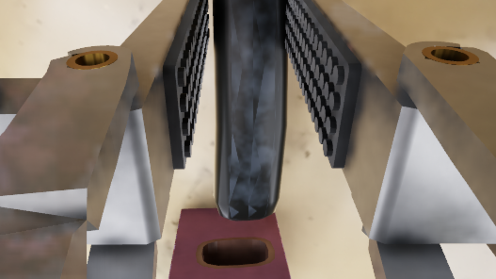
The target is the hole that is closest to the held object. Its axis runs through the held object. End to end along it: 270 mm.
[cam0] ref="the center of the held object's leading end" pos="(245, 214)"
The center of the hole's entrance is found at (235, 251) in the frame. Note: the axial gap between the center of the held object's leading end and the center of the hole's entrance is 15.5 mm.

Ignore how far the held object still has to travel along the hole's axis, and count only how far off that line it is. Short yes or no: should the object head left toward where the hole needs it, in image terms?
Yes

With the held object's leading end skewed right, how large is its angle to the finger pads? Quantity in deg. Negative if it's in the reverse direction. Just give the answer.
0

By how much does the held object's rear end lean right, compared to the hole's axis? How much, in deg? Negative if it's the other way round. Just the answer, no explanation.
1

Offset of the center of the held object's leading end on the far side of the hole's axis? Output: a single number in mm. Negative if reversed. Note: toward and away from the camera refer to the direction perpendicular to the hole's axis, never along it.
3

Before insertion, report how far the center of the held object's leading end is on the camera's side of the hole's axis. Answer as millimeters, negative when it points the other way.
-3

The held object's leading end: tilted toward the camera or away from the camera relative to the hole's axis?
away

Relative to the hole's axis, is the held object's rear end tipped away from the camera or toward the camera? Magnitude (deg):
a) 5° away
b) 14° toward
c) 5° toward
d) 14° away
c
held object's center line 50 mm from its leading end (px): (246, 98)
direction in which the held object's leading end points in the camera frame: [0.01, 0.93, 0.38]
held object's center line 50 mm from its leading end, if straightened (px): (245, 94)
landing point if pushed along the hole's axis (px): (246, 246)
